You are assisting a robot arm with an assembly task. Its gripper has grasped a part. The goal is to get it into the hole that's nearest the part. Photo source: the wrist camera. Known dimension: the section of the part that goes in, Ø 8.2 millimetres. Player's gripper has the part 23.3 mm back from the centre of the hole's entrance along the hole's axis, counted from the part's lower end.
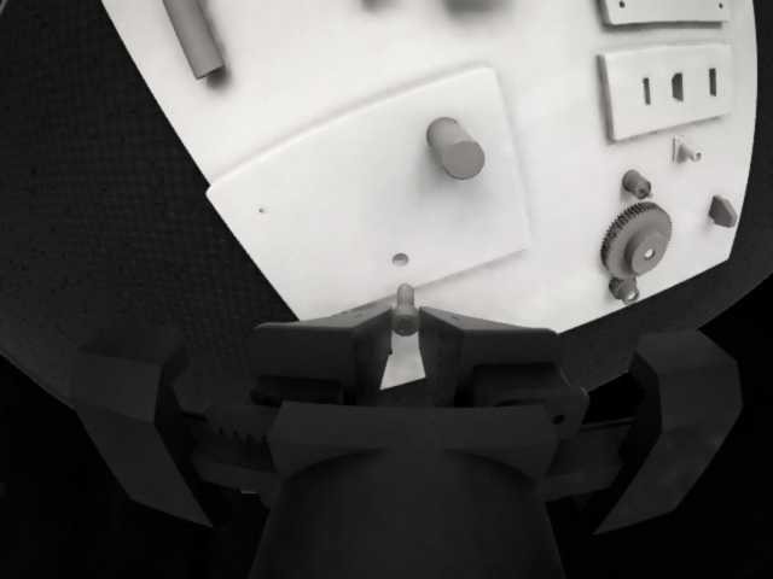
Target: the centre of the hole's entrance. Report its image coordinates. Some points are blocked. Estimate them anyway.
[400, 260]
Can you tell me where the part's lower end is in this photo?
[405, 290]
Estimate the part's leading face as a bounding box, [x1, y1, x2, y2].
[397, 283, 413, 297]
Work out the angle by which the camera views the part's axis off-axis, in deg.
33.2°
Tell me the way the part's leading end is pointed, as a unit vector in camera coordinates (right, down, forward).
[0.05, -0.55, 0.84]
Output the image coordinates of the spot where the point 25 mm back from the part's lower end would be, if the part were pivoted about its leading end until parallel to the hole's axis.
[411, 326]
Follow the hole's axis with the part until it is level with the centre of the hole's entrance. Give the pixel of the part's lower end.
[401, 262]
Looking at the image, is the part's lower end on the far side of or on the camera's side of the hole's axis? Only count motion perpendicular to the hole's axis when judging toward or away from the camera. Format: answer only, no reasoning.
far side
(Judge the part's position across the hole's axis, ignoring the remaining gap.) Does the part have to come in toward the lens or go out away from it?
in
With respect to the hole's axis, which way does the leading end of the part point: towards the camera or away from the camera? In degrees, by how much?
away, 8.5°
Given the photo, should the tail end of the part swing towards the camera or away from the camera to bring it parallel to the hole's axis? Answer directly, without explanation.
away
